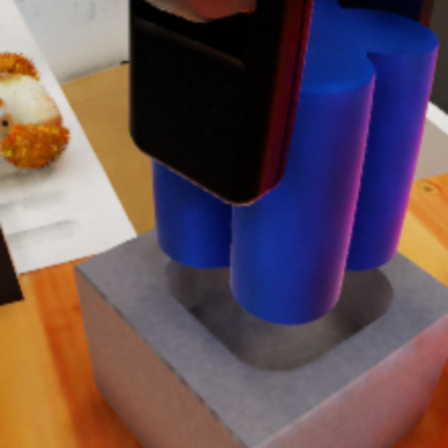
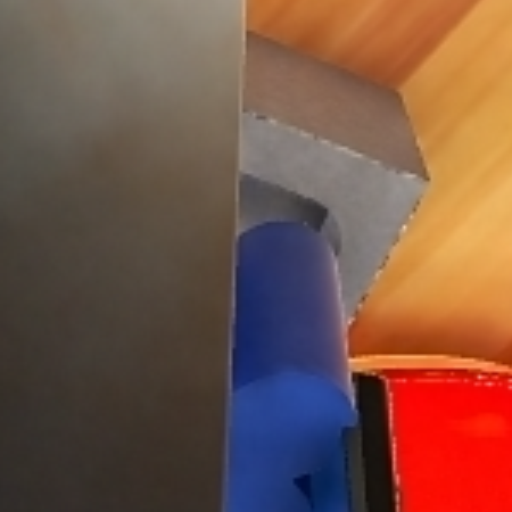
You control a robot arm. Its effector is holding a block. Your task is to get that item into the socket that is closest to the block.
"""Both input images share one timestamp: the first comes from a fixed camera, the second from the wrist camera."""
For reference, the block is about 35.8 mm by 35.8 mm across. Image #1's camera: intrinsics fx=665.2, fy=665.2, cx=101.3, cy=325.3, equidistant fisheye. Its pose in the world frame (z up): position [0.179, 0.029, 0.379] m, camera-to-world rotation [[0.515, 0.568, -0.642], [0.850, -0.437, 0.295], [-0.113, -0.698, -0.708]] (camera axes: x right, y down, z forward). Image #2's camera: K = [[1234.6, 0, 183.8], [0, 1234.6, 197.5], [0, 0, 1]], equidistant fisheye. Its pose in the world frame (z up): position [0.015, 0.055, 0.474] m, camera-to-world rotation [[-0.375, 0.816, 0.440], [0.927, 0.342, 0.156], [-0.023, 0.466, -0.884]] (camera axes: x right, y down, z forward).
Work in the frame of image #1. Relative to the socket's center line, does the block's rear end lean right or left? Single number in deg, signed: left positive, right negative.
-1
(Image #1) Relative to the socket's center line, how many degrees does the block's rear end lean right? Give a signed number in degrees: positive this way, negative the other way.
1
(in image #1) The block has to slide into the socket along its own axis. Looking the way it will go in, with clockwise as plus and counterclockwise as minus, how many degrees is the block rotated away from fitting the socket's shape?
-7°
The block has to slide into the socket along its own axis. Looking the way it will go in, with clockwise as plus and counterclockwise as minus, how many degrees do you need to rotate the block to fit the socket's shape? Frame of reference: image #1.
+7°
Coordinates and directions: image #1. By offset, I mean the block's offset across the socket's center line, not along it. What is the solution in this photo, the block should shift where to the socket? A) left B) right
B
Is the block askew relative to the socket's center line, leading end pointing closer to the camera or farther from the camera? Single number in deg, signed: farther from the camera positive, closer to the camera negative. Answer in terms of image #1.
1
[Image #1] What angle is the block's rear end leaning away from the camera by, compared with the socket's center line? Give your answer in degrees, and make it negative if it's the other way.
-1
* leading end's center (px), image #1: x=278, y=235
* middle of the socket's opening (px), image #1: x=278, y=281
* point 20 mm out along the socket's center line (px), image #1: x=285, y=192
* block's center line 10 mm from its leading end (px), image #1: x=282, y=189
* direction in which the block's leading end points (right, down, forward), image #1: [0.10, 0.68, 0.72]
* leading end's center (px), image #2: x=210, y=300
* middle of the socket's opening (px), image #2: x=215, y=267
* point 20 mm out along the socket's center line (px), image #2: x=215, y=334
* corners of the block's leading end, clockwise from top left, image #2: x=128, y=178, x=352, y=234, x=283, y=408, x=78, y=361
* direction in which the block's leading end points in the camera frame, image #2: [0.03, -0.48, 0.87]
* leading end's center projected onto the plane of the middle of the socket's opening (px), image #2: x=210, y=265
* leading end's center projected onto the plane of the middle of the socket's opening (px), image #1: x=274, y=283
